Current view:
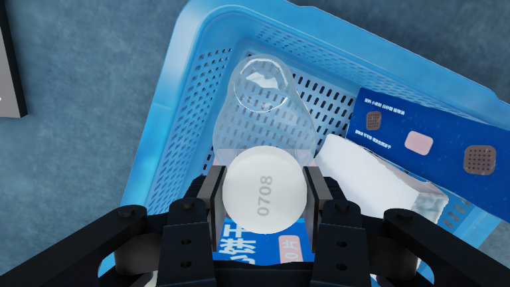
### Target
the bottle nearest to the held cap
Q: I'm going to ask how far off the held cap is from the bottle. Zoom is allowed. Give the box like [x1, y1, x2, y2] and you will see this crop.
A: [190, 120, 320, 250]
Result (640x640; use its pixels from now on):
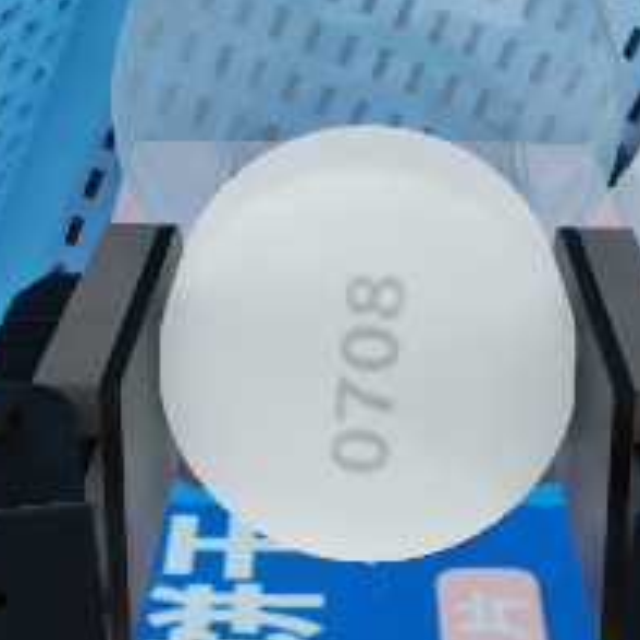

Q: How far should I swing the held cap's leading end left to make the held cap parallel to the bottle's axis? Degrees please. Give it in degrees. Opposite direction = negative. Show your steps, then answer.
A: Leading end at x=367, y=307
10 mm back along its center line: x=367, y=346
If it were straight, that would be at x=369, y=364
The difference has a component of 1.0 px left
At about 11.31 px/mm, that's 1.0 / 11.31 = 0.1 mm
Its back end leans asin(0.1 / 10) = 1° that way, so its leading end points right
=> 1

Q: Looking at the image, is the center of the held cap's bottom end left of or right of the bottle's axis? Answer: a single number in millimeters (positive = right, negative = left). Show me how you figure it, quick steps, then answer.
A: Leading end at x=367, y=307, bottle at x=374, y=251
Gap along the axis ≈ 6.0 mm
Pushed straight on, it lands at x=366, y=275
Its miss has a component of 8.2 px left
Scale that way ≈ 10.3 px/mm
Offset = 8.2 / 10.3 = 0.8 mm
=> -0.8

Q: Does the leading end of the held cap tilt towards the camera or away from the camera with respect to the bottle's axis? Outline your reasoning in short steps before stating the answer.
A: If it were straight, the held cap would be seen about 30° from end-on
It's seen about 20° from end-on
Its back end leans 30 - 20 = 10° towards the camera, so its leading end points away from the camera
=> away

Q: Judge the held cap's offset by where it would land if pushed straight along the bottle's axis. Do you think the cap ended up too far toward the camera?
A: No

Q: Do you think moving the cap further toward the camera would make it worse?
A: No
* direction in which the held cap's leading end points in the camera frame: [0.03, -0.24, 0.97]
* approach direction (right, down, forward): [0.01, -0.40, 0.92]
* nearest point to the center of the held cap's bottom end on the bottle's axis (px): x=375, y=281
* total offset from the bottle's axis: 2.8 mm
